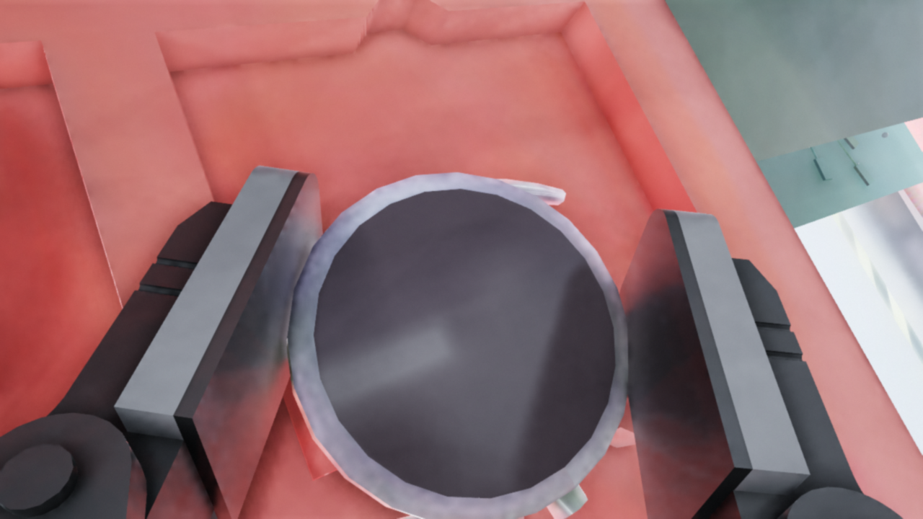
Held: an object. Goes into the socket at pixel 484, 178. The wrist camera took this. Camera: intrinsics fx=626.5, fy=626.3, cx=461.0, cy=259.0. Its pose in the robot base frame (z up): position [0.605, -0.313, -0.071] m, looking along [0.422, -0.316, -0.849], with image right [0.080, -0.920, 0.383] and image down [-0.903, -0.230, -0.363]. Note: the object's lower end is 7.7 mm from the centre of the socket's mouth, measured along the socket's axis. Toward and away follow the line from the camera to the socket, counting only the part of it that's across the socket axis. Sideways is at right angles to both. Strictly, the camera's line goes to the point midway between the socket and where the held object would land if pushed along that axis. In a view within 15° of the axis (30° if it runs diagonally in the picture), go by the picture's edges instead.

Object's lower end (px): (452, 347)
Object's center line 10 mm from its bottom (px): (473, 332)
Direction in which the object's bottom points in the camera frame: [-0.28, 0.33, 0.90]
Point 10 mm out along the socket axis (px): (509, 149)
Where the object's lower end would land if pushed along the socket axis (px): (434, 360)

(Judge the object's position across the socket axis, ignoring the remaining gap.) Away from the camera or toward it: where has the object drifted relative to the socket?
Toward it

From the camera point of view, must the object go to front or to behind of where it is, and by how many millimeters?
To behind, 31 mm

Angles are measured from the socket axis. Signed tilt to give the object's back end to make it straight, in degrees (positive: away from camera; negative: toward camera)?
+6°

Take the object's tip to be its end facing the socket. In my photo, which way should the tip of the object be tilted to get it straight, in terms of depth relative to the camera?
Toward the camera

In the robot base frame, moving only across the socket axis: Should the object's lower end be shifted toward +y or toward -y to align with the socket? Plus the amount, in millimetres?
6 mm -y

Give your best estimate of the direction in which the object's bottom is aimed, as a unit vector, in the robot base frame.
[0.06, -0.11, -0.99]

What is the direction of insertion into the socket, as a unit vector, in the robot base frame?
[0.00, 0.00, -1.00]
